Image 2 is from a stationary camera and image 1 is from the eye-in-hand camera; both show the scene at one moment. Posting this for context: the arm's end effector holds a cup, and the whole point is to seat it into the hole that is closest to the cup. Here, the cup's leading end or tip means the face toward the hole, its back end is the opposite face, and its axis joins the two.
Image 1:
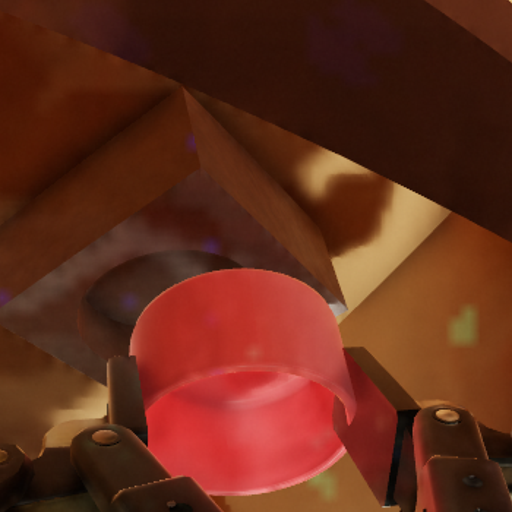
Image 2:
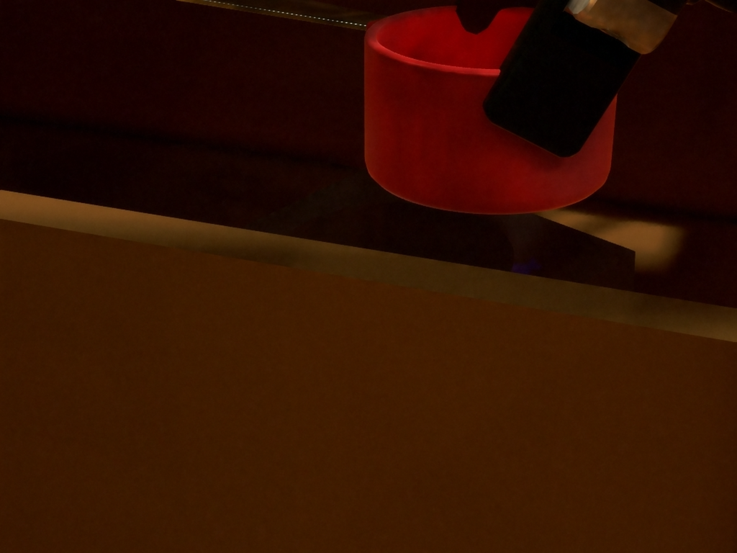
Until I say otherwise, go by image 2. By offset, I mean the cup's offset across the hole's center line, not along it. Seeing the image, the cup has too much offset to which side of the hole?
The right

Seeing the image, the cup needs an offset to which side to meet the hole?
The left

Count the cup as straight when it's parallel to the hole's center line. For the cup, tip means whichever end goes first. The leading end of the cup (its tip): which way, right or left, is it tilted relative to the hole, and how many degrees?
Left, 3°

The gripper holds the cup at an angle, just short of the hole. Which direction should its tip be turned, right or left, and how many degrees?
Right, 3 degrees

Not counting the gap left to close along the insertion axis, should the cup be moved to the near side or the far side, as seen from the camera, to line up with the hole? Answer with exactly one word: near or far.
far

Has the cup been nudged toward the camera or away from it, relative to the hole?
Toward it

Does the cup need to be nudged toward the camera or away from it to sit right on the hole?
Away from it

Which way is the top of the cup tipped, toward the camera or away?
away
